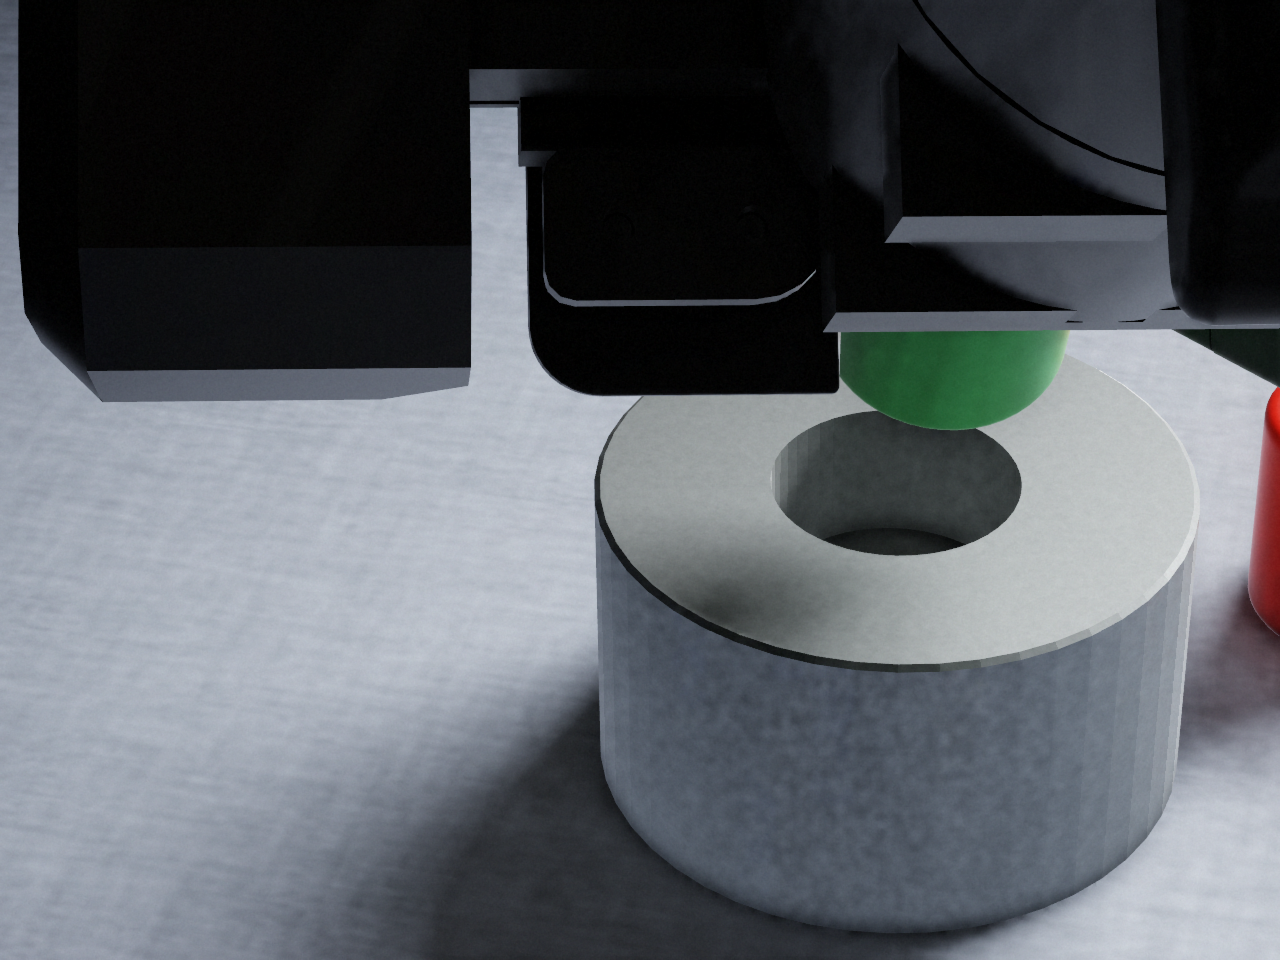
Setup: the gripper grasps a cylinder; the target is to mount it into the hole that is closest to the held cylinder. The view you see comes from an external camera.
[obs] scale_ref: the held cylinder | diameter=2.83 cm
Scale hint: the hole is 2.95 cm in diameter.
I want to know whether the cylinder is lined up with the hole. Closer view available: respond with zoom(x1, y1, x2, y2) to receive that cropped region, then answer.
zoom(680, 120, 1190, 630)
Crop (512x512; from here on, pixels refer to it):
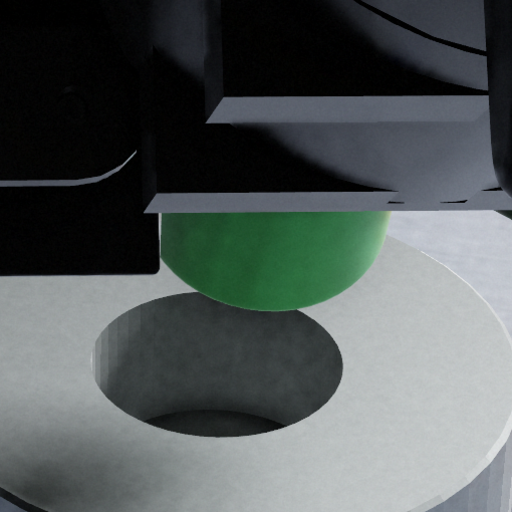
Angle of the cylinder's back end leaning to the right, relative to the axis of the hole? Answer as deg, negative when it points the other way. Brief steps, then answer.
Bottom at (263, 212)
10 mm back along its center line: (272, 162)
If it were straight, that would be at (266, 138)
The difference has a component of 7.2 px to the right
At about 8.93 px/mm, that's 7.2 / 8.93 = 0.8 mm
Its back end leans asin(0.8 / 10) = 5° that way, so its bottom points to the left
=> 5
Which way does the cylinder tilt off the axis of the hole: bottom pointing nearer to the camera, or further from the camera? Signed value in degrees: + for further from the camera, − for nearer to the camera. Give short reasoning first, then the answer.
If it were straight, the cylinder would be seen about 57° from end-on
It's seen about 35° from end-on
Its back end leans 57 - 35 = 22° nearer to the camera, so its bottom points further from the camera
=> 22
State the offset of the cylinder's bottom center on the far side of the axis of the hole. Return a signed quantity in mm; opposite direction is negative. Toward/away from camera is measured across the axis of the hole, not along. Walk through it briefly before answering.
Bottom at (263, 212), hole at (216, 362)
Gap along the axis ≈ 20.2 mm
Pushed straight in, it lands at (257, 356)
Its miss has a component of 6.9 px further from the camera
Scale that way ≈ 4.93 px/mm
Offset = 6.9 / 4.93 = 1.4 mm
=> 1.4
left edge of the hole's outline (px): (90, 357)
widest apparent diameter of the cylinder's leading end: 248 px
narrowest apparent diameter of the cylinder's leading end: 202 px
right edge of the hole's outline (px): (343, 366)
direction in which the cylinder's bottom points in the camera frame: [-0.04, 0.54, 0.84]
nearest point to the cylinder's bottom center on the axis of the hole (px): (221, 218)
